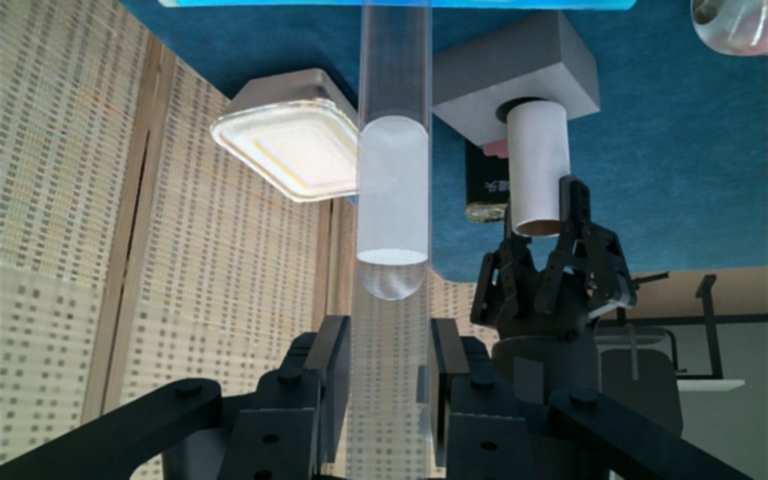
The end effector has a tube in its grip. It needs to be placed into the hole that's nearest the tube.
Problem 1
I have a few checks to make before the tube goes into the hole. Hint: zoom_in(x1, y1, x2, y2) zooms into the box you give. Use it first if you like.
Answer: zoom_in(470, 50, 660, 240)
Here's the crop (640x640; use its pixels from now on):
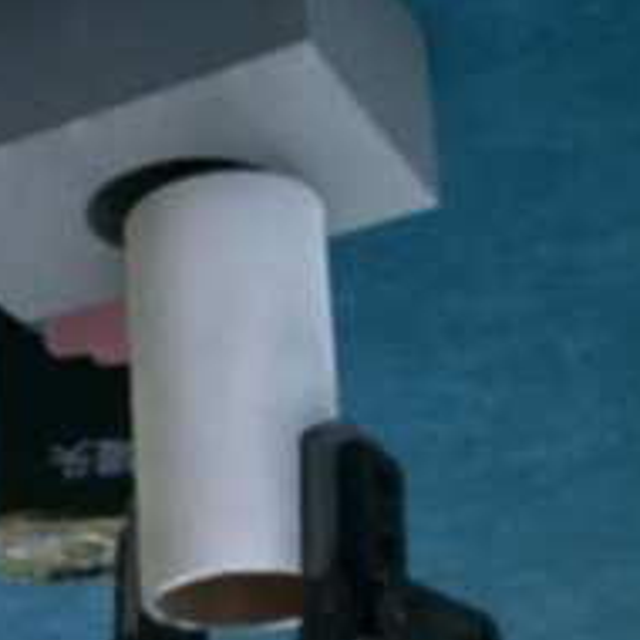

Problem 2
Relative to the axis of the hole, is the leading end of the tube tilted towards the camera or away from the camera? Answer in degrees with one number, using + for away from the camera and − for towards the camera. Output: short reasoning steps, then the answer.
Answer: Leading end at [222, 221]
50 mm back along its center line: [234, 412]
If it were straight, that would be at [234, 412]
The difference has a component of 0.3 px towards the camera
At about 1.69 px/mm, that's 0.3 / 1.69 = 0.2 mm
Its rear end leans asin(0.2 / 50) = 0° that way
Answer: 0

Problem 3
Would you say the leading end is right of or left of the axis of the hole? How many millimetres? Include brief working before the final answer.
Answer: Leading end at [222, 221], hole at [184, 208]
Gap along the axis ≈ 1.8 mm
Pushed straight in, it lands at [222, 214]
Its miss has a component of 37.3 px right
Scale that way ≈ 4.29 px/mm
Offset = 37.3 / 4.29 = 8.7 mm
Answer: Right, 8.7 mm

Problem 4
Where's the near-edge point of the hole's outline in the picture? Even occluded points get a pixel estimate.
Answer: [181, 157]

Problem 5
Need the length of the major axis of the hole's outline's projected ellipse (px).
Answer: 202 px

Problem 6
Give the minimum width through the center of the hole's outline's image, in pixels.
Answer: 96 px

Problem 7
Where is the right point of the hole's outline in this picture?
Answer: [287, 197]

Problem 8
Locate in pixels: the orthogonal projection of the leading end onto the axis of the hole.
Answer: [185, 215]
